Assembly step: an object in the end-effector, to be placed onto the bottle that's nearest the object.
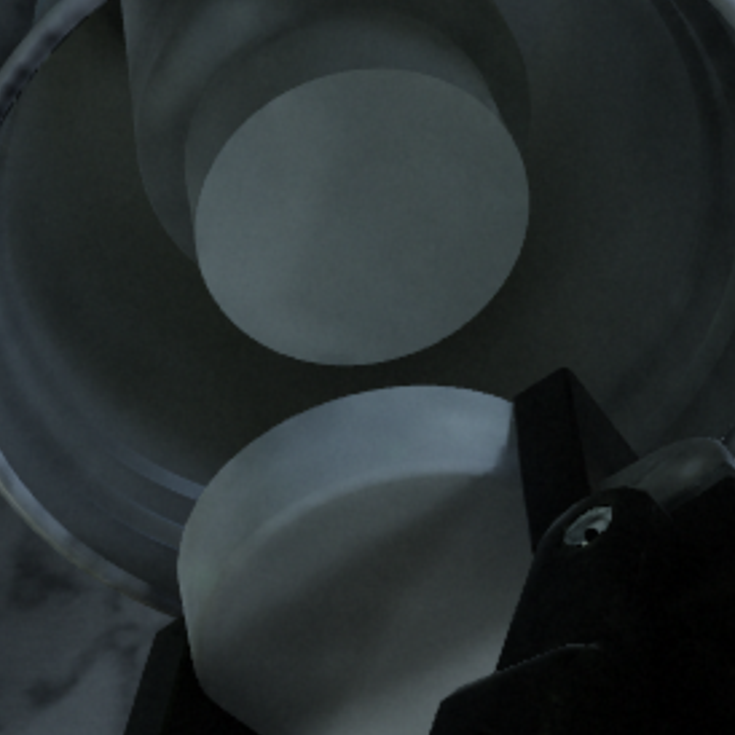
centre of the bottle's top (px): (362, 226)
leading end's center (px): (384, 545)
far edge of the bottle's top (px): (398, 359)
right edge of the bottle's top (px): (529, 178)
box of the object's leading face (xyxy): [177, 383, 586, 685]
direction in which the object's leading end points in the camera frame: [-0.15, -0.63, 0.76]
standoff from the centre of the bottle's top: 32.2 mm
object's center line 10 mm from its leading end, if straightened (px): (400, 606)
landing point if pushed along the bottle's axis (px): (342, 380)
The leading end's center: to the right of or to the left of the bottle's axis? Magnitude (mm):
left, 7.6 mm
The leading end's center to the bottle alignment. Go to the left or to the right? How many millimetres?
right, 7.6 mm
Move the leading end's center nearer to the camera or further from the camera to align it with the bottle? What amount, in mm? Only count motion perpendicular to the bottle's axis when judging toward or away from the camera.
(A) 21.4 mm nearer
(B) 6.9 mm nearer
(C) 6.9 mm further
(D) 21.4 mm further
A
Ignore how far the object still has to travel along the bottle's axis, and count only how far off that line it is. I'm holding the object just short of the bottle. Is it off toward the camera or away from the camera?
It's off away from the camera.
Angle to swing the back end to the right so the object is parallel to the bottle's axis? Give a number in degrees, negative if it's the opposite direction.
-2
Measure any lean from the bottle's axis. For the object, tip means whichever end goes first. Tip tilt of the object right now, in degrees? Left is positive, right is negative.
+2°
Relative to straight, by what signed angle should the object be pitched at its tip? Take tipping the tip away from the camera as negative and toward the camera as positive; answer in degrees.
-4°
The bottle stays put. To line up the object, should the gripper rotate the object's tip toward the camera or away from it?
Rotate the tip 4° away from the camera.
